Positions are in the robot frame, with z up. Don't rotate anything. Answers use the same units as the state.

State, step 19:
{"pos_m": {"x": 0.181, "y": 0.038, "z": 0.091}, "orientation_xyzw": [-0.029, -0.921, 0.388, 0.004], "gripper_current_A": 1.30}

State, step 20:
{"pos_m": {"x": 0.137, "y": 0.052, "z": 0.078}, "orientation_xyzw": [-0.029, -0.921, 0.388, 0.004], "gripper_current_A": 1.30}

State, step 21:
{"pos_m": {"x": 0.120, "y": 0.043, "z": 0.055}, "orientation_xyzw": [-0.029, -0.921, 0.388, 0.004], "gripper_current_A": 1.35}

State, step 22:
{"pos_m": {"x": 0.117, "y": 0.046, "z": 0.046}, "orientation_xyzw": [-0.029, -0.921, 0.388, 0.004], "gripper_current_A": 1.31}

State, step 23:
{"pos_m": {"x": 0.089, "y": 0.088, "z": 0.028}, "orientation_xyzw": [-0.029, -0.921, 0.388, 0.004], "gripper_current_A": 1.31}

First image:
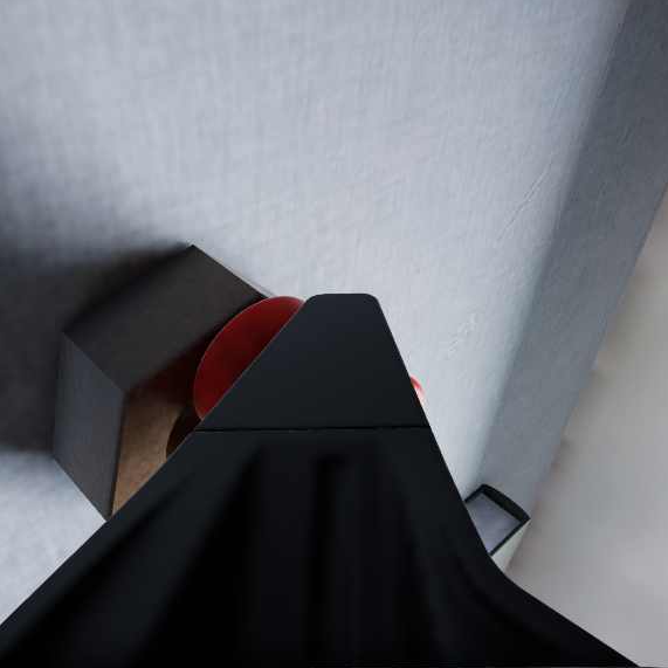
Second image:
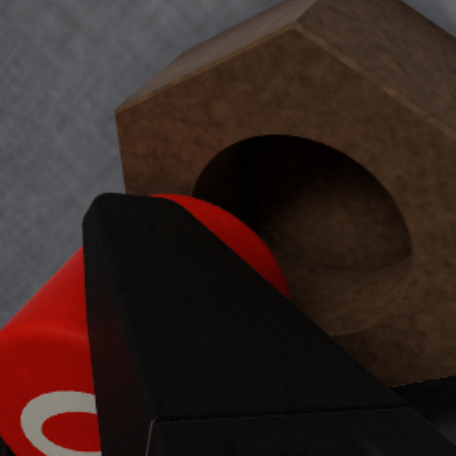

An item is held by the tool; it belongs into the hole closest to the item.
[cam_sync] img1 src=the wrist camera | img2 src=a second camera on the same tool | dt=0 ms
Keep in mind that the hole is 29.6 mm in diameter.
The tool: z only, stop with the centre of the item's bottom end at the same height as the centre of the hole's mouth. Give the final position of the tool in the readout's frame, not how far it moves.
{"x": 0.089, "y": 0.088, "z": 0.026}
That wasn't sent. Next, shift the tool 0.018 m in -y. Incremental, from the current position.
{"x": 0.000, "y": -0.018, "z": 0.000}
